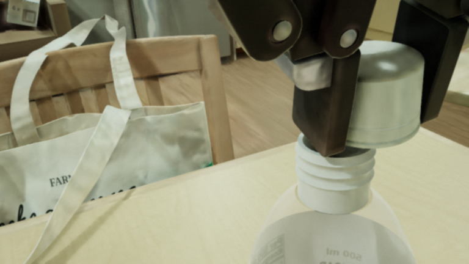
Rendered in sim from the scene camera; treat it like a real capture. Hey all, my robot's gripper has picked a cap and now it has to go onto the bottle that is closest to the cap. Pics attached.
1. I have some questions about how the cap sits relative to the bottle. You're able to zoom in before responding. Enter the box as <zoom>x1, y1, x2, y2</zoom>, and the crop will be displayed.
<zoom>229, 0, 469, 240</zoom>
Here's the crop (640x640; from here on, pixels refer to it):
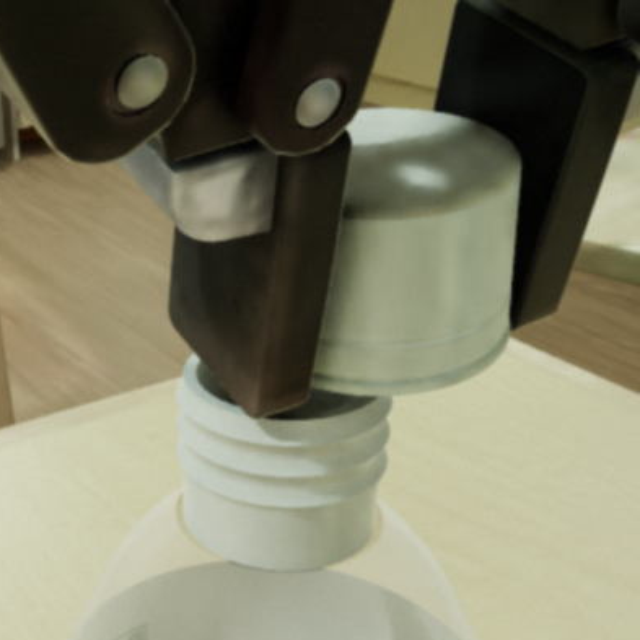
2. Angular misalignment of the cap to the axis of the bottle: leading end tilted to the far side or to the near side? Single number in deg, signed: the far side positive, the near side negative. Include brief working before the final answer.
Leading end at (370, 326)
20 mm back along its center line: (376, 179)
If it were straight, that would be at (381, 172)
The difference has a component of 5.6 px to the near side
At about 2.53 px/mm, that's 5.6 / 2.53 = 2.2 mm
Its rear end leans asin(2.2 / 20) = 6° that way, so its leading end points to the far side
Answer: 6
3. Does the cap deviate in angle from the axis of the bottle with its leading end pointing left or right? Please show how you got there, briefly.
Leading end at (370, 326)
20 mm back along its center line: (376, 179)
If it were straight, that would be at (381, 172)
The difference has a component of 5.1 px left
At about 8.89 px/mm, that's 5.1 / 8.89 = 0.6 mm
Its rear end leans asin(0.6 / 20) = 2° that way, so its leading end points right
Answer: Right
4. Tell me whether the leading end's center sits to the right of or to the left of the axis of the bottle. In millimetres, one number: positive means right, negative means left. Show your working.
Leading end at (370, 326), bottle at (283, 372)
Gap along the axis ≈ 4.9 mm
Pushed straight on, it lands at (367, 362)
Its miss has a component of 84.2 px right
Scale that way ≈ 8.17 px/mm
Offset = 84.2 / 8.17 = 10.3 mm
Answer: 10.3
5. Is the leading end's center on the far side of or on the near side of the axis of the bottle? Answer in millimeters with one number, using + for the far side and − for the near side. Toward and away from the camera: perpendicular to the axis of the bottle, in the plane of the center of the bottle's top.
4.4
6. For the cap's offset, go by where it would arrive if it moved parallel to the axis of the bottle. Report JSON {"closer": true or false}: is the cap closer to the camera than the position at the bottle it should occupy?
{"closer": false}
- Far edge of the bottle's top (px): (288, 331)
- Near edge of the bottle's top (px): (277, 420)
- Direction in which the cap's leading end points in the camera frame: [0.12, 0.85, 0.51]
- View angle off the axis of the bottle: 64°
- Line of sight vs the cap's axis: 60°
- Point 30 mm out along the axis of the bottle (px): (291, 139)
